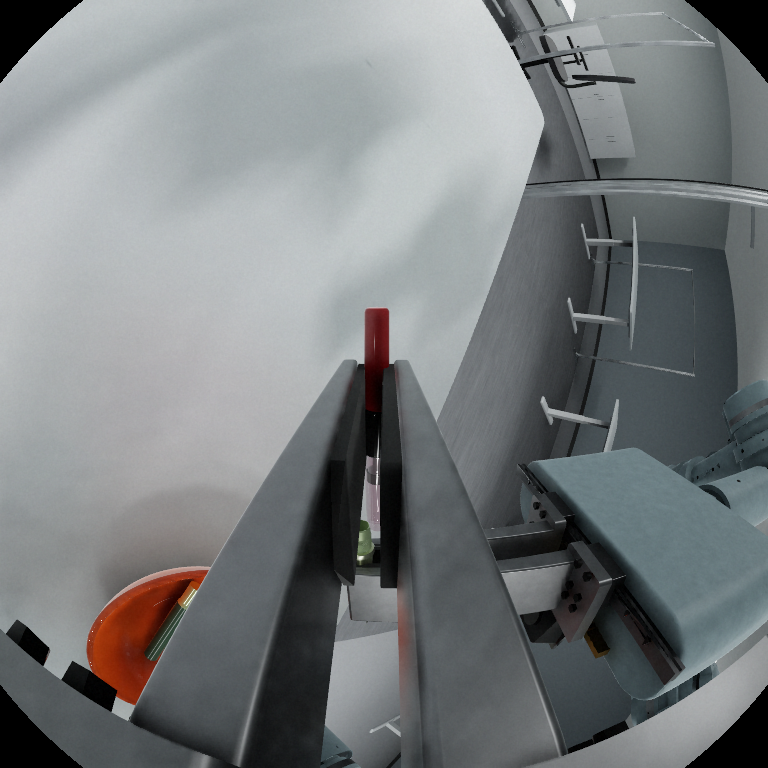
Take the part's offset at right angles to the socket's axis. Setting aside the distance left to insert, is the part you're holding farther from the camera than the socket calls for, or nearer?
Nearer
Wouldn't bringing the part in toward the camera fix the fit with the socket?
No
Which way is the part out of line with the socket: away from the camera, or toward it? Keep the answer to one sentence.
It is out of line toward the camera.
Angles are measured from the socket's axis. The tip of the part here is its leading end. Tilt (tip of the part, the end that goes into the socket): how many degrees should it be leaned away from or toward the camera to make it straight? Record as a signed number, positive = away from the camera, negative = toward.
-5.3°
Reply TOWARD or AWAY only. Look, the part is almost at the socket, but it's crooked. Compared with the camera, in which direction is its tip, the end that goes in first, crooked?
AWAY
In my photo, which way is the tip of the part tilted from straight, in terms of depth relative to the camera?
Away from the camera
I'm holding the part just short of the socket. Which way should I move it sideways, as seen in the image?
Left.
